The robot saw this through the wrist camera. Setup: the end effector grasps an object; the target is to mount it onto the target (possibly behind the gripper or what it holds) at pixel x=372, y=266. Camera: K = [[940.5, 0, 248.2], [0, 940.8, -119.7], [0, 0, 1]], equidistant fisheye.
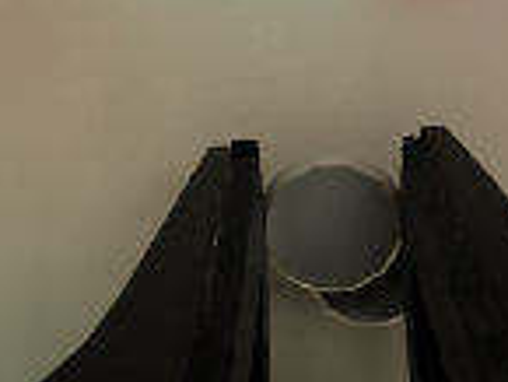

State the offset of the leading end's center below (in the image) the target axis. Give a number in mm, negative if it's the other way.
-7

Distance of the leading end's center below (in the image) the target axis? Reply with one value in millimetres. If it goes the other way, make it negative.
-7

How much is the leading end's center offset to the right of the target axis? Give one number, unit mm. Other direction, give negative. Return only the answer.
-5

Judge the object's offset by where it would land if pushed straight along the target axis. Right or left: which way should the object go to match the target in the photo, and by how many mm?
Right, 5 mm

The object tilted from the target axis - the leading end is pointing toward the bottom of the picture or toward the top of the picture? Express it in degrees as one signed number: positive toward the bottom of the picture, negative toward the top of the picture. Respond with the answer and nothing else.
-8
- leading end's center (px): (331, 216)
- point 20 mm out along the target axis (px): (384, 305)
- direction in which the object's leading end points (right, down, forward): [0.06, 0.07, 1.00]

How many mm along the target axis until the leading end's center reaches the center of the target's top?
Unclear when looking along the axis: roughly 0 to 11 mm. A side view would settle it.
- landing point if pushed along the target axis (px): (330, 209)
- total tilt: 8 degrees
